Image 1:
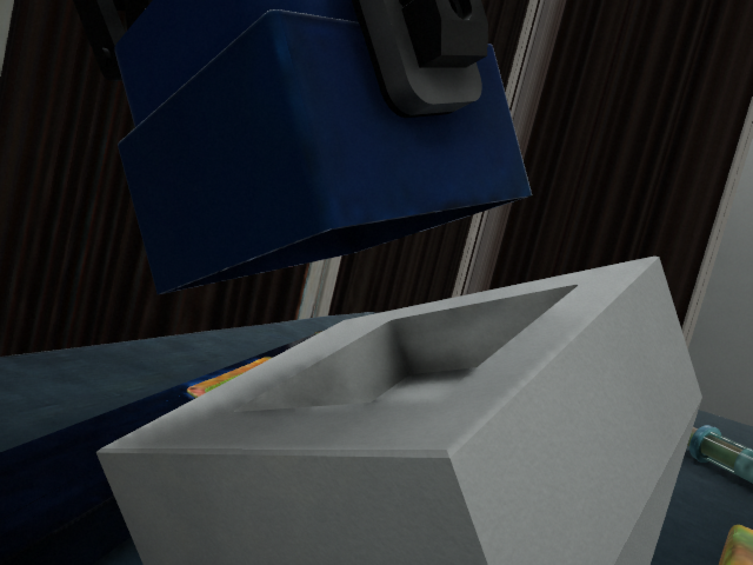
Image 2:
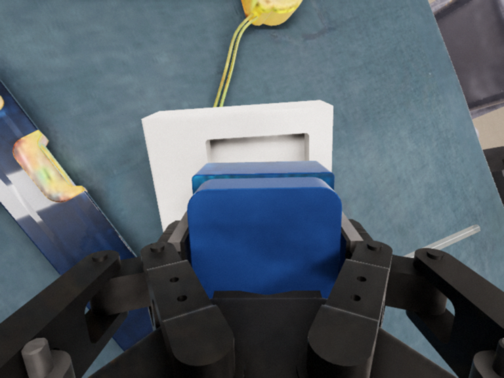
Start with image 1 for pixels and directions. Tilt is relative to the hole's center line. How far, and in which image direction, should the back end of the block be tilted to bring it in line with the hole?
5° to the left
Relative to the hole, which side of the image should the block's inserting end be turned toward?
Right
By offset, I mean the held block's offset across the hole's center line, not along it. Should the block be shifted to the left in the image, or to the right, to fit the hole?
It should be shifted to the right.
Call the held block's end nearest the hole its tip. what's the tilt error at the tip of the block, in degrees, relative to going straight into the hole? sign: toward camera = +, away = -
+6°
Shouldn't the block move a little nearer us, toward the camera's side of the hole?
No
